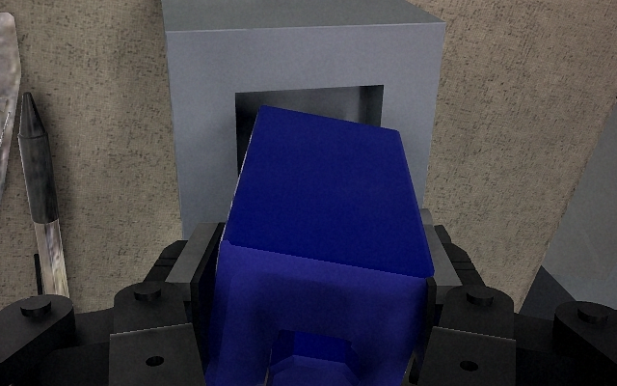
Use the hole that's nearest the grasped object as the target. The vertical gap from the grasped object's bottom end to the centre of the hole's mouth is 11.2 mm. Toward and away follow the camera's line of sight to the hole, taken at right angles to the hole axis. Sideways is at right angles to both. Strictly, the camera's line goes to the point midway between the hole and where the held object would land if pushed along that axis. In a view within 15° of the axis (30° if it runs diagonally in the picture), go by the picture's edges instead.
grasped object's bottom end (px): (317, 179)
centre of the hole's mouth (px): (309, 158)
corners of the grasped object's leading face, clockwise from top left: (259, 103), (400, 129), (367, 247), (240, 224)
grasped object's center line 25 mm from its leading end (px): (315, 218)
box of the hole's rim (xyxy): [234, 83, 384, 228]
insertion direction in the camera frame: [-0.23, -0.46, 0.86]
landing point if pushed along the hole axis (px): (308, 164)
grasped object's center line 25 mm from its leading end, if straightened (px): (338, 217)
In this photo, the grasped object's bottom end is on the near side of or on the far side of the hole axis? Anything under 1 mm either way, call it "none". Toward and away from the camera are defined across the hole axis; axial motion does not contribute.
far side
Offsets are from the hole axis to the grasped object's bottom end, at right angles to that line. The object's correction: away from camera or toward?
Toward the camera.
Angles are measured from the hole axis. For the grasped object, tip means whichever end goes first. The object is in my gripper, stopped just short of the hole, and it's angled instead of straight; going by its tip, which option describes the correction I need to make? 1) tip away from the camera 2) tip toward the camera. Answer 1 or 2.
2
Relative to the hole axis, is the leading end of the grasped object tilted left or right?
right
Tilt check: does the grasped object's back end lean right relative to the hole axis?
no
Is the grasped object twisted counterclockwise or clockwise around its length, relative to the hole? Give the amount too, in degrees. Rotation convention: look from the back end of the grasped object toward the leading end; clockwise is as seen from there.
clockwise, 9°
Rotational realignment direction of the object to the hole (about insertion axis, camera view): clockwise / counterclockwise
counterclockwise
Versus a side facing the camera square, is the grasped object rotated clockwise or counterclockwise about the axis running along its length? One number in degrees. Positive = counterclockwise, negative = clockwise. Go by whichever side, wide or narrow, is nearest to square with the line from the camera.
-9
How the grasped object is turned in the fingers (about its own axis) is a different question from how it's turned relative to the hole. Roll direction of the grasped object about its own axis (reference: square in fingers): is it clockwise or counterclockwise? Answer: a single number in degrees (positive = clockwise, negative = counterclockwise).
+11
